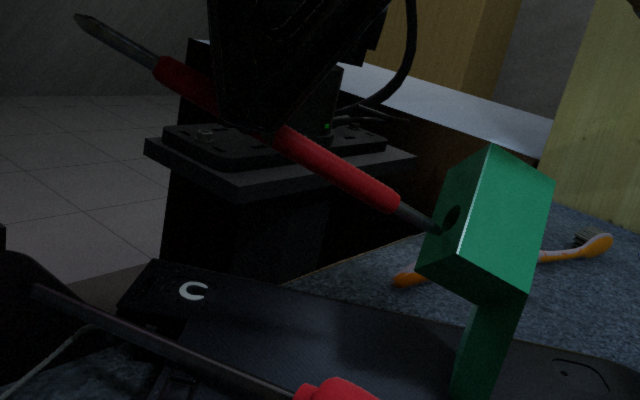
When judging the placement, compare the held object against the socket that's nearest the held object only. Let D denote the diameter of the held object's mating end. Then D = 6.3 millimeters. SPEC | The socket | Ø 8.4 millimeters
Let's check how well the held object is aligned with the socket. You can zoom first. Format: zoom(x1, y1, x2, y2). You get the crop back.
zoom(330, 160, 460, 290)
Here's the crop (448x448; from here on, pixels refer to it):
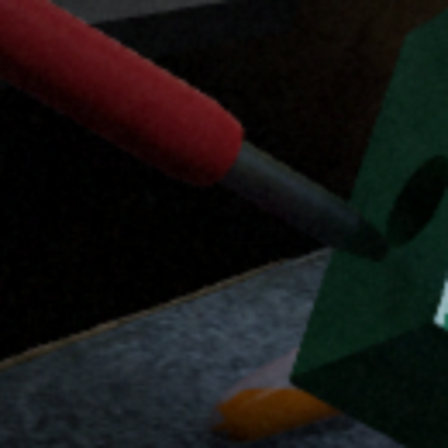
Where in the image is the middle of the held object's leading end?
(382, 250)
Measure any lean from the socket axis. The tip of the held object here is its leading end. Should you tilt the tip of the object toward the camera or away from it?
toward
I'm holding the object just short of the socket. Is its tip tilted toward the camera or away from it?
Away from the camera.
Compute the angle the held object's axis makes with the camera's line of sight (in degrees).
58
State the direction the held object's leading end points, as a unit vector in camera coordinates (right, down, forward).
[0.82, 0.46, 0.35]
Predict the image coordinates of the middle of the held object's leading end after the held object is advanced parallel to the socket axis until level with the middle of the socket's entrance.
(393, 257)
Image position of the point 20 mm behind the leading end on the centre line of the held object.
(183, 133)
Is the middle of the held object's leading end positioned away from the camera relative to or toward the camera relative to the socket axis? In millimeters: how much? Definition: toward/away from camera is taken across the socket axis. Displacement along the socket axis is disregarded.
2 mm toward
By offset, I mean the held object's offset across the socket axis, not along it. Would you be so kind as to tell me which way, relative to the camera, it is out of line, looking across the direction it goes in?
Toward the camera
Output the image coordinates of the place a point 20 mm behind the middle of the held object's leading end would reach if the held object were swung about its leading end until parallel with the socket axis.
(167, 129)
